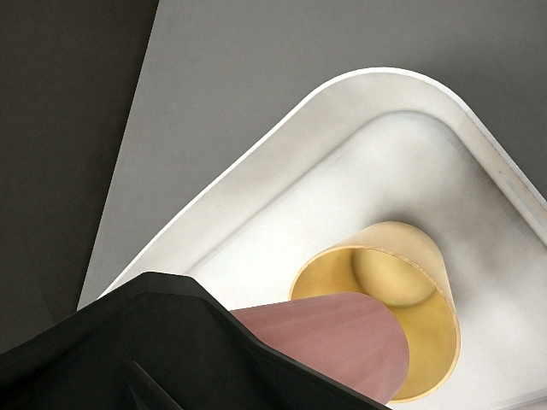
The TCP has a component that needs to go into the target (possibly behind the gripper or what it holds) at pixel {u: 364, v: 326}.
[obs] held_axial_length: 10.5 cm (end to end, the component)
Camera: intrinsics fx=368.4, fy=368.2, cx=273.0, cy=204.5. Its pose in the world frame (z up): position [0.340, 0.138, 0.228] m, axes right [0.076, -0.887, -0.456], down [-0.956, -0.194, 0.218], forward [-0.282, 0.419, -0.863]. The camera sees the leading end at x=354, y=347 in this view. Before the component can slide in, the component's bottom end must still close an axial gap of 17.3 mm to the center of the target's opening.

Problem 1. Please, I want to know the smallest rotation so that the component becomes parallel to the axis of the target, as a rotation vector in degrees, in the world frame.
[10, -18, 0]
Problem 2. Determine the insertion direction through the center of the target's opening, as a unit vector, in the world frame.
[0.00, 0.00, -1.00]
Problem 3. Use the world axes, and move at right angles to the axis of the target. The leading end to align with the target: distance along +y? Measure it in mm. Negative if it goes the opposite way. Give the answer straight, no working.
-0.2
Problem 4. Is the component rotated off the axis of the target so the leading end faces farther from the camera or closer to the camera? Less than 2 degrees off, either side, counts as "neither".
Farther
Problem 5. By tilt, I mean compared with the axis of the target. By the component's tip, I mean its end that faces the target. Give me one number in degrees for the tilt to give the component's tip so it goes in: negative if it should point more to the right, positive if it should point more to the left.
+14°
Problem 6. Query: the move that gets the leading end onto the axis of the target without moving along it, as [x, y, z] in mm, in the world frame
[-0.4, -0.2, 0.0]
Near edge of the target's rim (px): x=397, y=258
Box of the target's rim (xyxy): [290, 248, 455, 400]
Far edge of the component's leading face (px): x=328, y=390
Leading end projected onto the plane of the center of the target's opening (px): x=364, y=325
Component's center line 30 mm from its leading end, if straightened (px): x=330, y=396
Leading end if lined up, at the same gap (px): x=354, y=348
